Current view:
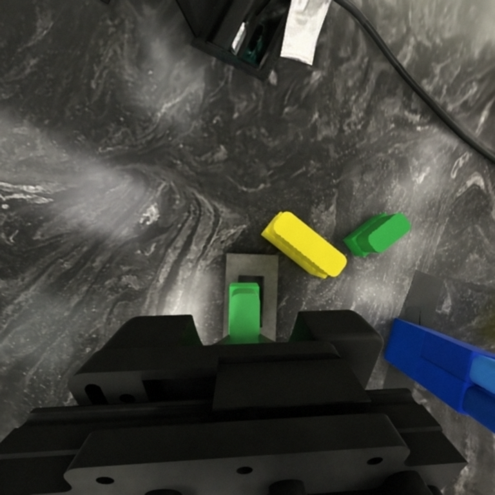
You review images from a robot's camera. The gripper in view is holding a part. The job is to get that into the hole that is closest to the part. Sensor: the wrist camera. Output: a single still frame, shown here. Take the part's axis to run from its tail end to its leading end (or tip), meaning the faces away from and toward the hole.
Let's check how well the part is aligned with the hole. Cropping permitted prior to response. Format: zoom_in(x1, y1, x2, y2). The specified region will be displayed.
zoom_in(180, 250, 290, 360)
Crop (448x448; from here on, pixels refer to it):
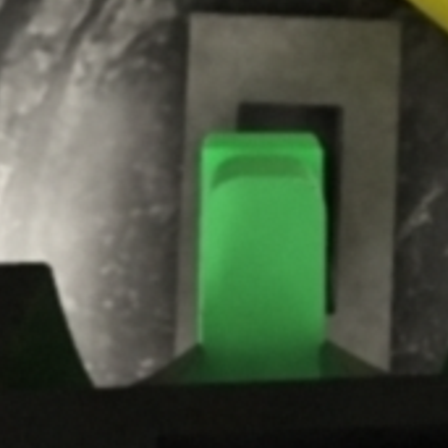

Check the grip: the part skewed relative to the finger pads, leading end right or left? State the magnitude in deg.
Left, 1°
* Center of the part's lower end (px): (259, 243)
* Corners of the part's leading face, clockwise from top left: (206, 132), (314, 132), (313, 353), (203, 355)
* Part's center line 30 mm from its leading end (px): (262, 292)

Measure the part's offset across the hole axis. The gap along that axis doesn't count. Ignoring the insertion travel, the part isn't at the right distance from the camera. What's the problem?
It's too far from the camera.

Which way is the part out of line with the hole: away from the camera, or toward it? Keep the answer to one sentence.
It is out of line away from the camera.
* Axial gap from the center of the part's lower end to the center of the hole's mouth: 16.5 mm

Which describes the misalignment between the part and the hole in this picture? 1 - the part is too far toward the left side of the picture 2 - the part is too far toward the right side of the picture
1

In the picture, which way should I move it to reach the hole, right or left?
right
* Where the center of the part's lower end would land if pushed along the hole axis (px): (258, 222)

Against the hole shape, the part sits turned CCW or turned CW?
CCW
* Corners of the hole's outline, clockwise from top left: (237, 102), (343, 105), (336, 315), (228, 313)
